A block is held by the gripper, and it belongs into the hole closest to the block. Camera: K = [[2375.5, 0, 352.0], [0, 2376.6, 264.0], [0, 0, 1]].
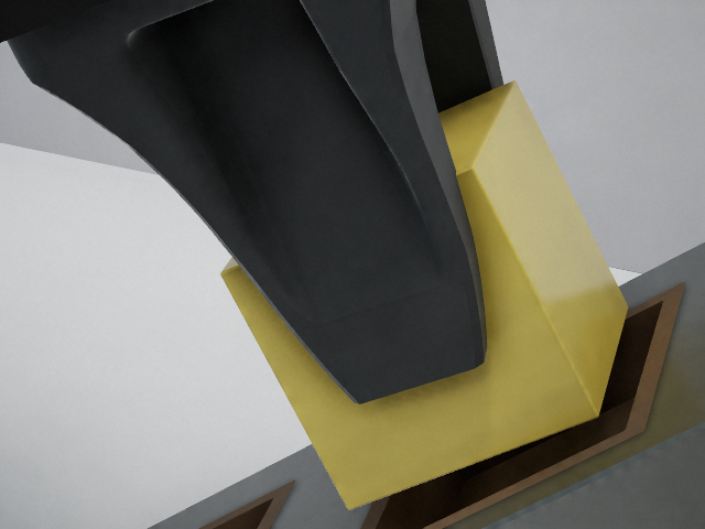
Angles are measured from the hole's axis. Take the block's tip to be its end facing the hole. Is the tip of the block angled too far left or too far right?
Too far left

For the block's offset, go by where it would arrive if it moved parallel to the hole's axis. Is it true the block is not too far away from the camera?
No

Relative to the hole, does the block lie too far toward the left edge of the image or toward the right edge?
It lies too far toward the left edge.

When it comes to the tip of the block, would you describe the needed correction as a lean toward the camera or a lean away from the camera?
Toward

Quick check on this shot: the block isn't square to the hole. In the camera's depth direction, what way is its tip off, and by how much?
Away from the camera, 2°

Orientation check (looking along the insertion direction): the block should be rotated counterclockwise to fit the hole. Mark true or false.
False

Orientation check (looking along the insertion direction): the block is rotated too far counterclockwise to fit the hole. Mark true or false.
True

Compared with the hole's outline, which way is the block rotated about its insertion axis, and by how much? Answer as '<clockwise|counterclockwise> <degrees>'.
counterclockwise 2
